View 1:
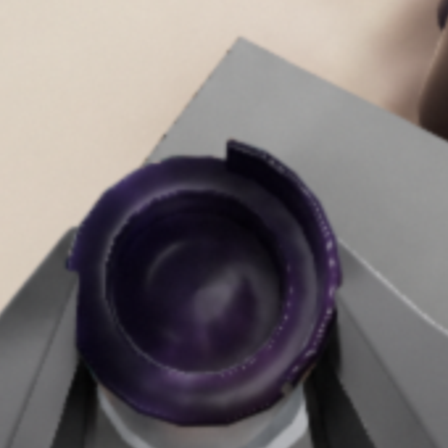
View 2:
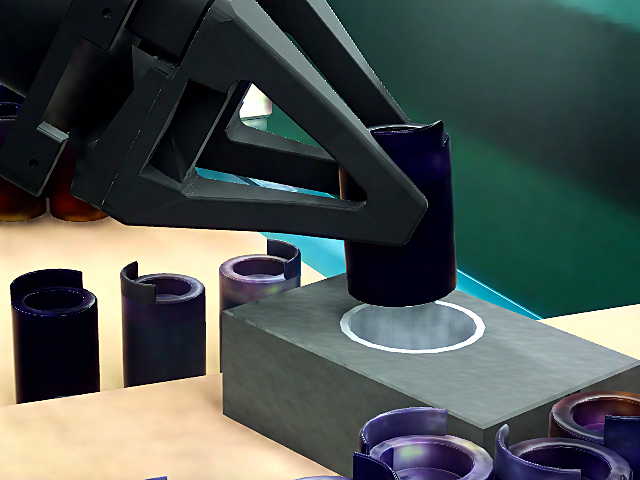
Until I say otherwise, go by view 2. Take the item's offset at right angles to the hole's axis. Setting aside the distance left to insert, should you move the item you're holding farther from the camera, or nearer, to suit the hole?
Nearer
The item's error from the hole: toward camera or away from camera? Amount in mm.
Away from camera, 2.8 mm.
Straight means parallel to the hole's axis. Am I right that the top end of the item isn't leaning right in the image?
Yes
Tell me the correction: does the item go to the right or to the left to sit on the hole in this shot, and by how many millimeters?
To the right, 3.1 millimeters
